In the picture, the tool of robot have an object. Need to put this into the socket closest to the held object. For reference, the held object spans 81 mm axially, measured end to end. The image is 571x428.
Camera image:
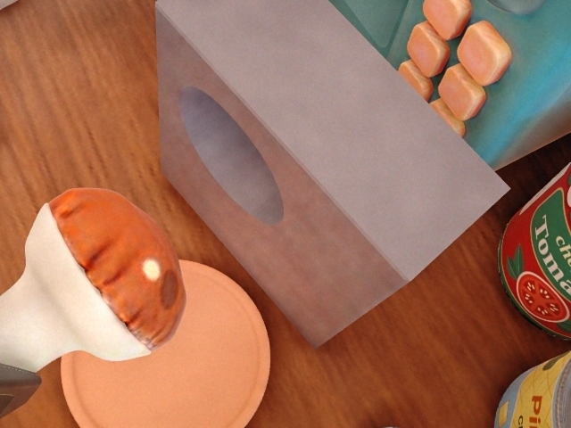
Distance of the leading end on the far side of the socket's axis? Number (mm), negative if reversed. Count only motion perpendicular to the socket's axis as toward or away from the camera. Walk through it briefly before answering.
Leading end at (164, 236), socket at (229, 158)
Gap along the axis ≈ 32.3 mm
Pushed straight in, it lands at (250, 172)
Its miss has a component of 8.7 px nearer to the camera
Scale that way ≈ 1.07 px/mm
Offset = 8.7 / 1.07 = 8.1 mm
Final answer: -8.1

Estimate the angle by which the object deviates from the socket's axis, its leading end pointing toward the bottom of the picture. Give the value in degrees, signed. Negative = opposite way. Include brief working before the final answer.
Leading end at (164, 236)
50 mm back along its center line: (4, 341)
If it were straight, that would be at (10, 352)
The difference has a component of 12.5 px toward the top of the picture
At about 3.86 px/mm, that's 12.5 / 3.86 = 3.2 mm
Its back end leans asin(3.2 / 50) = 4° that way, so its leading end points toward the bottom of the picture
Final answer: +4
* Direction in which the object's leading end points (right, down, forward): [0.79, -0.54, 0.29]
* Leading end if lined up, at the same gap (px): (145, 219)
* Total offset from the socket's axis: 10.9 mm
